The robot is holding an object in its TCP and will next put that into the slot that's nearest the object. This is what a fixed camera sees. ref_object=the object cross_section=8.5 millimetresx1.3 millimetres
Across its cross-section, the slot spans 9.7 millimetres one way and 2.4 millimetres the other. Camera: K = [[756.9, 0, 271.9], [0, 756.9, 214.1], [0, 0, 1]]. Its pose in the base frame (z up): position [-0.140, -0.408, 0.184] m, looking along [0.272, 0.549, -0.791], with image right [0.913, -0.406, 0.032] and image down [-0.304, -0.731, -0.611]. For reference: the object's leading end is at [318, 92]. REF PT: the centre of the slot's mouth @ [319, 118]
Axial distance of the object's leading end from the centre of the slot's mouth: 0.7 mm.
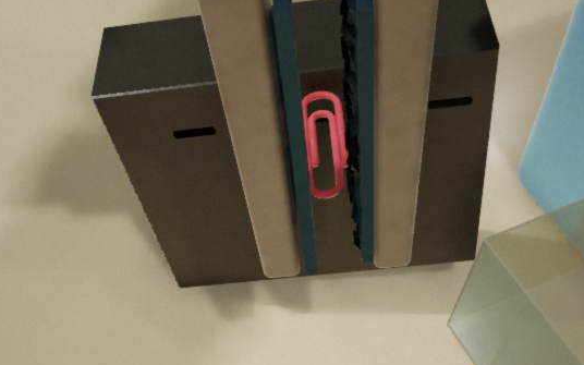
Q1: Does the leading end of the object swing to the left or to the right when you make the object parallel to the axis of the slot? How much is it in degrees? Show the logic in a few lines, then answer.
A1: Leading end at [318, 92]
20 mm back along its center line: [326, 160]
If it were straight, that would be at [324, 165]
The difference has a component of 1.9 px to the right
At about 5.32 px/mm, that's 1.9 / 5.32 = 0.4 mm
Its rear end leans asin(0.4 / 20) = 1° that way, so its leading end points to the left
=> Right, 1°
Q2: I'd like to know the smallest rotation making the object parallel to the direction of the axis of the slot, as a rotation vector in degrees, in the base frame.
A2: [4, -2, 0]
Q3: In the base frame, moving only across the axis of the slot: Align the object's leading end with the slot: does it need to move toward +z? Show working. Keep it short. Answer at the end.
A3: Move to the right ≈ -0.2 mm, along [0.91, -0.39, 0.14]
Move further from the camera ≈ 8.1 mm, along [0.13, -0.05, -0.99]
z: -0.2 × 0.14 + 8.1 × -0.99 = -8.0 mm
=> No
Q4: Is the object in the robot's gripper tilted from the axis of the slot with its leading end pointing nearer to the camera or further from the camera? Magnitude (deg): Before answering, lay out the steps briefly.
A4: If it were straight, the object would be seen about 43° from end-on
It's seen about 39° from end-on
Its rear end leans 43 - 39 = 4° nearer to the camera, so its leading end points further from the camera
=> Further, 4°
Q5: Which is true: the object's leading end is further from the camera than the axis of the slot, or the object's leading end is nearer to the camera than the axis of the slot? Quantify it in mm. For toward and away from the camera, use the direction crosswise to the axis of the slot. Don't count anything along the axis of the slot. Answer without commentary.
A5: Nearer, 8.1 mm
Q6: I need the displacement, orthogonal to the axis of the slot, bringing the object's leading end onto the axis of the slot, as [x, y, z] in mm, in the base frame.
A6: [0.8, -0.3, -8.1]
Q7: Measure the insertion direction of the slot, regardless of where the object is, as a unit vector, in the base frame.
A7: [0.39, 0.92, 0.00]
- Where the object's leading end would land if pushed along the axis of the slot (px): [318, 90]
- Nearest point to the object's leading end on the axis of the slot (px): [319, 120]
